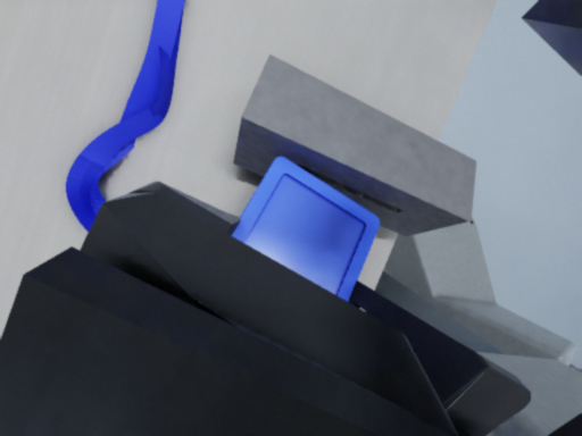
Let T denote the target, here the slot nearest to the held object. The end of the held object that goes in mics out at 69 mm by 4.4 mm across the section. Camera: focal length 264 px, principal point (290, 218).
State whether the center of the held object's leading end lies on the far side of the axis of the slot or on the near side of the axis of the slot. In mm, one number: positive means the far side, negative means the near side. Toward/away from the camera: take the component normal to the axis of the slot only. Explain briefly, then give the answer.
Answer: Leading end at (330, 188), slot at (350, 190)
Gap along the axis ≈ 7.4 mm
Pushed straight in, it lands at (334, 176)
Its miss has a component of 8.9 px to the near side
Scale that way ≈ 0.84 px/mm
Offset = 8.9 / 0.84 = 10.6 mm
Answer: -10.6
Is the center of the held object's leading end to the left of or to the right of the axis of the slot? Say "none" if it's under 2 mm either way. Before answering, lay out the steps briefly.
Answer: Leading end at (330, 188), slot at (350, 190)
Gap along the axis ≈ 7.4 mm
Pushed straight in, it lands at (334, 176)
Its miss has a component of 19.2 px left
Scale that way ≈ 1.76 px/mm
Offset = 19.2 / 1.76 = 10.9 mm
Answer: left
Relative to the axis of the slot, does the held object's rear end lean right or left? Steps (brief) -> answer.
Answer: Leading end at (330, 188)
30 mm back along its center line: (307, 235)
If it were straight, that would be at (316, 238)
The difference has a component of 9.3 px left
At about 1.94 px/mm, that's 9.3 / 1.94 = 4.8 mm
Its rear end leans asin(4.8 / 30) = 9° that way, so its leading end points right
Answer: left
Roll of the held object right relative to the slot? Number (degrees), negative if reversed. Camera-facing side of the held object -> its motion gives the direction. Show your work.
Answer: Across its leading end, its midline runs from (279, 155) to (378, 218)
Matched to the slot, that would run from (278, 156) to (379, 218)
So it's rolled about 1° right
Answer: +1
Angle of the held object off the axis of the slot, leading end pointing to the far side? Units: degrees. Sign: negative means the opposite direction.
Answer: +1
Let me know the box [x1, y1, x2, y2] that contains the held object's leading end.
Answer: [278, 153, 381, 219]
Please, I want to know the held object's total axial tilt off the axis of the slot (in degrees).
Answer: 9
